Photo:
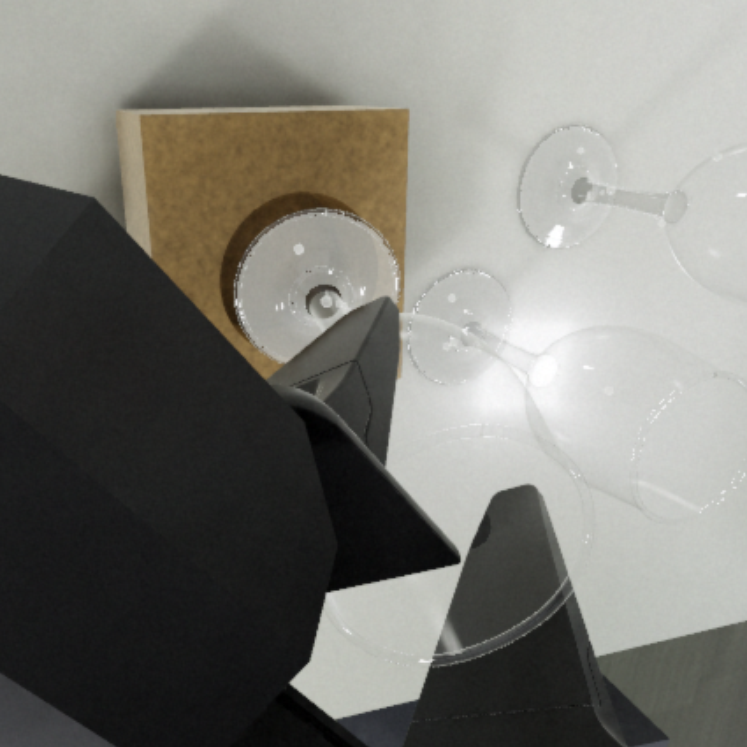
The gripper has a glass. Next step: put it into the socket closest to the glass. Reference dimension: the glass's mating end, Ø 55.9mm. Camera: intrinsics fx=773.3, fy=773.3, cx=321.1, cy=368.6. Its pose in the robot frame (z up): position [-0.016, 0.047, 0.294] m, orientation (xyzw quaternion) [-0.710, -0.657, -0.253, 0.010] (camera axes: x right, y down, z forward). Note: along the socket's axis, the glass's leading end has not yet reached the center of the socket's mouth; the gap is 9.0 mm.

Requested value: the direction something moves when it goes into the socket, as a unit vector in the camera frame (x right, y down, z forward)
[-0.37, -0.32, 0.87]
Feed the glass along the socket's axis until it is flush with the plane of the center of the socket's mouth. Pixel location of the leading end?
(307, 284)
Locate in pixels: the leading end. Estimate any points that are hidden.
(317, 290)
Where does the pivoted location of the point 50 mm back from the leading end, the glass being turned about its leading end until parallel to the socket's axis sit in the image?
(384, 332)
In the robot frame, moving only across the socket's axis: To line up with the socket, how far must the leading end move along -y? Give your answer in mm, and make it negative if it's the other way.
2.1
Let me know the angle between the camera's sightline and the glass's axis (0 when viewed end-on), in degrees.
22 degrees
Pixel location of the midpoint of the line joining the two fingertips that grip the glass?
(443, 405)
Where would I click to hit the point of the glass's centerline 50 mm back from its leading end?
(348, 350)
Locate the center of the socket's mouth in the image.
(302, 277)
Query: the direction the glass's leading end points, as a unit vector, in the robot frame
[-0.09, 0.21, -0.97]
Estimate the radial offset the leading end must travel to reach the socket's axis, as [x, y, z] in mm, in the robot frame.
[-2.7, -2.1, 0.0]
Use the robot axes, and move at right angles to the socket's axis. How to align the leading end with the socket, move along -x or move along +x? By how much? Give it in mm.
-x, 2.7 mm
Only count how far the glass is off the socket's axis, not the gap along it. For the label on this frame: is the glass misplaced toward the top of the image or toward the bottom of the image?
Bottom
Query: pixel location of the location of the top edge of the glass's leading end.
(318, 206)
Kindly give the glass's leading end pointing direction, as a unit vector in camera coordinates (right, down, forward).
[-0.17, -0.42, 0.89]
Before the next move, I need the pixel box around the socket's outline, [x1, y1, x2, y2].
[219, 191, 377, 357]
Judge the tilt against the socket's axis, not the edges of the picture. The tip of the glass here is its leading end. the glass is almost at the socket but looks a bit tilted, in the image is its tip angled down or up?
its tip is angled up.
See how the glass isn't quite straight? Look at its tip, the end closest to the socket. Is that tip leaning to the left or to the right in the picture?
Right
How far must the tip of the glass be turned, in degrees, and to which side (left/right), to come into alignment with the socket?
12 degrees, left
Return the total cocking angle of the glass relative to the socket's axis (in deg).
13 degrees
